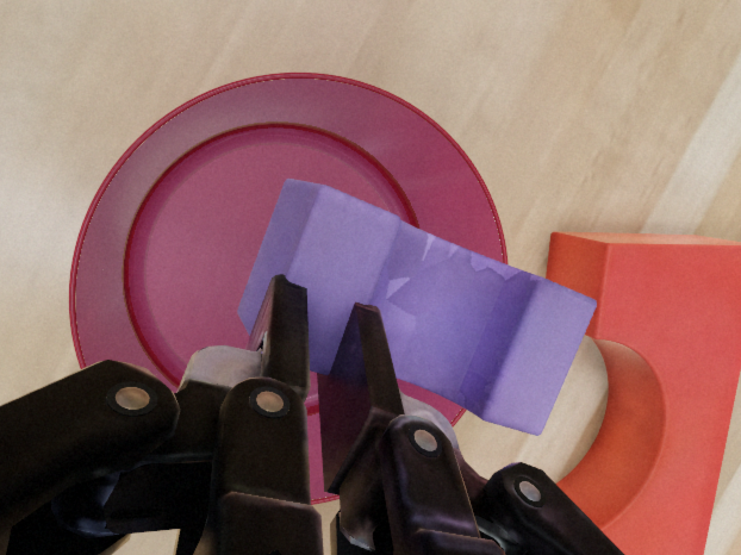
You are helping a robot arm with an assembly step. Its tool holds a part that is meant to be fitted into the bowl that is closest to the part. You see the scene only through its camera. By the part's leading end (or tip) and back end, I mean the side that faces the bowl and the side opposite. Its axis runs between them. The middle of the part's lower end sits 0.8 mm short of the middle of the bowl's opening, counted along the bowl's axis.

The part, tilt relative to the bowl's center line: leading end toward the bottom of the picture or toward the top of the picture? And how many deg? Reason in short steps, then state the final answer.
Leading end at (388, 292)
30 mm back along its center line: (430, 317)
If it were straight, that would be at (431, 318)
The difference has a component of 0.9 px toward the top of the picture
At about 4.07 px/mm, that's 0.9 / 4.07 = 0.2 mm
Its back end leans asin(0.2 / 30) = 0° that way
Answer: 0°
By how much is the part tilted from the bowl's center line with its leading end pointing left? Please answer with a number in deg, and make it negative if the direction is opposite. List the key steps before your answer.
Leading end at (388, 292)
30 mm back along its center line: (430, 317)
If it were straight, that would be at (431, 318)
The difference has a component of 1.7 px left
At about 3.89 px/mm, that's 1.7 / 3.89 = 0.4 mm
Its back end leans asin(0.4 / 30) = 1° that way, so its leading end points right
Answer: -1
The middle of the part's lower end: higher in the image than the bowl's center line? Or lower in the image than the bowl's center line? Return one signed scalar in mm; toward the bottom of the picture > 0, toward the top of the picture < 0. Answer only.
-2.7
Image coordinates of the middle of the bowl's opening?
(316, 307)
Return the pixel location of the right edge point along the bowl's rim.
(505, 290)
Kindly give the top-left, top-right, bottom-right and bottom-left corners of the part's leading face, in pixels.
(285, 176), (519, 274), (472, 387), (234, 313)
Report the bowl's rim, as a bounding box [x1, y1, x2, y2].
[76, 77, 505, 503]
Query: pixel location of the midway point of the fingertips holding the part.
(312, 323)
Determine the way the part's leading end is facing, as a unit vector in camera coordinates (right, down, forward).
[-0.35, -0.24, 0.90]
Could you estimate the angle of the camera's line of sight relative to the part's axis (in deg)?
23
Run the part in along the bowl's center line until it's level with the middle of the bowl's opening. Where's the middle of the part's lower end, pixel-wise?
(387, 291)
